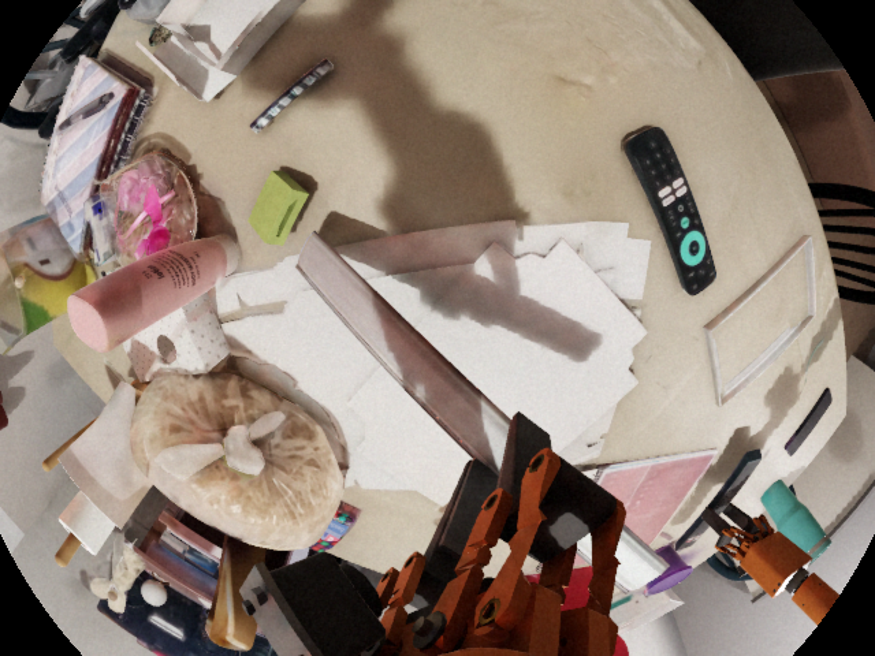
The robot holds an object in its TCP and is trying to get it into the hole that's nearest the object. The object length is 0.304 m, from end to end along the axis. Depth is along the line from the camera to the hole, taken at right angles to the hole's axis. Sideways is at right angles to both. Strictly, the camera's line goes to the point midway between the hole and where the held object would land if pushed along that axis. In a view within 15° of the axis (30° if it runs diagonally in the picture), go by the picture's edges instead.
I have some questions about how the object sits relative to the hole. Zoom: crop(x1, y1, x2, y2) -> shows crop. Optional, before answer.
crop(200, 150, 410, 360)
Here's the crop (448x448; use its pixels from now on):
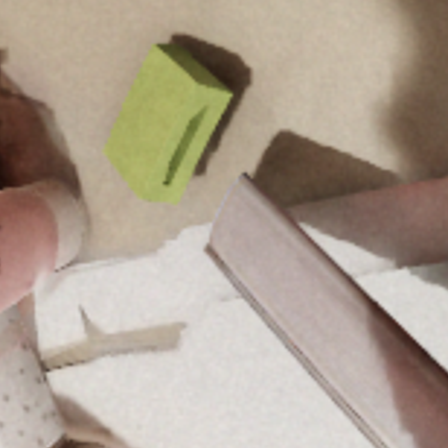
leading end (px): (221, 211)
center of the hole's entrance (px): (183, 145)
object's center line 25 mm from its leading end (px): (258, 251)
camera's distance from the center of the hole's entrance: 26.2 cm
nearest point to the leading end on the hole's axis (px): (222, 185)
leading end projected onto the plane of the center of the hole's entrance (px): (183, 169)

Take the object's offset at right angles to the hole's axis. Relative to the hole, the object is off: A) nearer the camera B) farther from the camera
B

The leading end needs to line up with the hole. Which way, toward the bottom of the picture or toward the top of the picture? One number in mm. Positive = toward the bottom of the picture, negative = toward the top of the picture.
-6

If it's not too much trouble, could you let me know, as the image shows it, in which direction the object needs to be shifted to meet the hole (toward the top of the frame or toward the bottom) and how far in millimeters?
Toward the top of the frame, 6 mm
